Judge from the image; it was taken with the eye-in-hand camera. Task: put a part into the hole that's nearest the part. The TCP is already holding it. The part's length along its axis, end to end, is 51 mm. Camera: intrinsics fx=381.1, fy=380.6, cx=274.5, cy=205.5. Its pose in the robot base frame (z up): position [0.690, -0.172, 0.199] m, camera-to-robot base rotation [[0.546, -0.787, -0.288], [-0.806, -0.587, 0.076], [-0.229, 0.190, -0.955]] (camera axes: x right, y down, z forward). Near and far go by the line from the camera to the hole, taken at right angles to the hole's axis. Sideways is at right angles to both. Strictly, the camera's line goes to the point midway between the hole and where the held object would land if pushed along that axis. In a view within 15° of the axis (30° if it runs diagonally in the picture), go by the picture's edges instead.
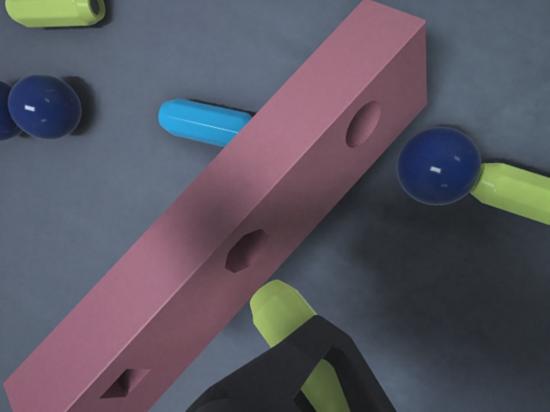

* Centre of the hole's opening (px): x=247, y=251
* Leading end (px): x=265, y=292
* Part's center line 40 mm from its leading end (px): x=339, y=389
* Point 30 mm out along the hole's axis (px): x=304, y=309
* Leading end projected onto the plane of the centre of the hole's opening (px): x=244, y=269
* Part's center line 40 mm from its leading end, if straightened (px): x=347, y=380
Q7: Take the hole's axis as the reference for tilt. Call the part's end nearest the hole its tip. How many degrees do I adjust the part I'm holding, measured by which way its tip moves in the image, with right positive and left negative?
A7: -5°
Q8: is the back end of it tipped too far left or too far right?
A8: left
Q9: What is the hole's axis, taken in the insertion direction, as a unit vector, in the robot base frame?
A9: [-0.06, 0.89, -0.45]
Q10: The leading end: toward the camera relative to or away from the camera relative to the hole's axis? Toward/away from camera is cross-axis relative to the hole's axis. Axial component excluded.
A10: Away
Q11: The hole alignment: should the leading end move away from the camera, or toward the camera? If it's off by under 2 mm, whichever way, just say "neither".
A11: Toward
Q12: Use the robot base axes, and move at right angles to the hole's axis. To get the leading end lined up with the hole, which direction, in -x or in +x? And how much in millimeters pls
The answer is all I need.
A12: +x, 8.9 mm
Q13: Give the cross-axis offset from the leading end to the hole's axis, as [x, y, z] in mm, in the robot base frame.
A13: [8.9, 2.7, 4.2]
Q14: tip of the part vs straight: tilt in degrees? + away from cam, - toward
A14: -3°
